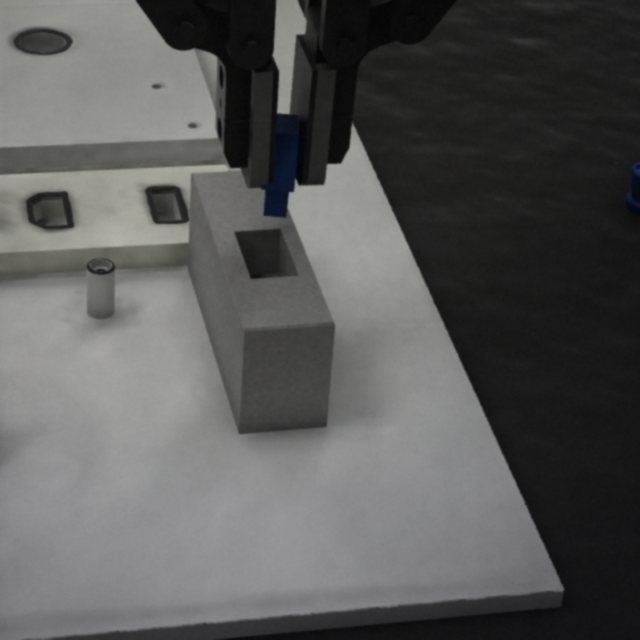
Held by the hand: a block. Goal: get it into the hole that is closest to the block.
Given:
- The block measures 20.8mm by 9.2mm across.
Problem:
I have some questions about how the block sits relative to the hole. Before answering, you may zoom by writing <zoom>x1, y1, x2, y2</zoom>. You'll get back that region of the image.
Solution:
<zoom>140, 60, 440, 360</zoom>
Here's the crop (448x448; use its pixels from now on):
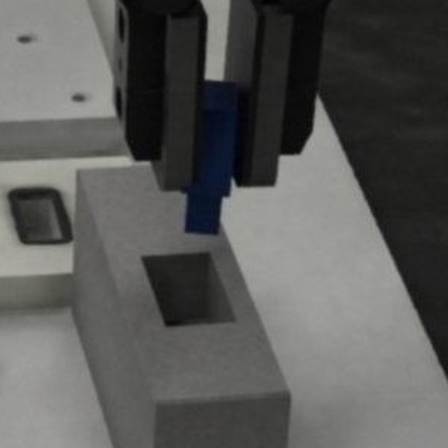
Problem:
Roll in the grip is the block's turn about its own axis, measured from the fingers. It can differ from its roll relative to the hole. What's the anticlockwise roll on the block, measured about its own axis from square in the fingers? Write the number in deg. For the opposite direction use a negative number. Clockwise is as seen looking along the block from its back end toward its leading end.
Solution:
-12
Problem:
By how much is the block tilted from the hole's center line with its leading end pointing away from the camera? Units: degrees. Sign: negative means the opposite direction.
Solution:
6
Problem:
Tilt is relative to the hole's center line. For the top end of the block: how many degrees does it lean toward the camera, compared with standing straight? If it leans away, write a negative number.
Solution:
+6°
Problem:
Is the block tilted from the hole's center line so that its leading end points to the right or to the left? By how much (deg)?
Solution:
2 degrees left
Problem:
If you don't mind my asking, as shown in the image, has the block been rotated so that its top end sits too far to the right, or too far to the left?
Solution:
Its top end sits 2° too far to the right.
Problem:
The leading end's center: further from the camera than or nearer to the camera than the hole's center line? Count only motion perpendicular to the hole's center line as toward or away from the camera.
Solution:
Further
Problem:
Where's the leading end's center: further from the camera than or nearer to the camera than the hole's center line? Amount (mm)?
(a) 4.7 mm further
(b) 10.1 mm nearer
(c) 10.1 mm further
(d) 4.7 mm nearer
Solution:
c
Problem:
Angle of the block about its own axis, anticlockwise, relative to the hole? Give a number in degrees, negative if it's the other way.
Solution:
-13
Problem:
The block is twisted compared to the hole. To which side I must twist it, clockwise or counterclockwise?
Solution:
Counterclockwise
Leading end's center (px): [203, 205]
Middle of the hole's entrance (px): [188, 288]
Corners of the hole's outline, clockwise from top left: [140, 256], [209, 252], [237, 322], [165, 326]
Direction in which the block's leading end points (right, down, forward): [-0.10, 0.76, 0.64]
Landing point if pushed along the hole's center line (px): [199, 261]
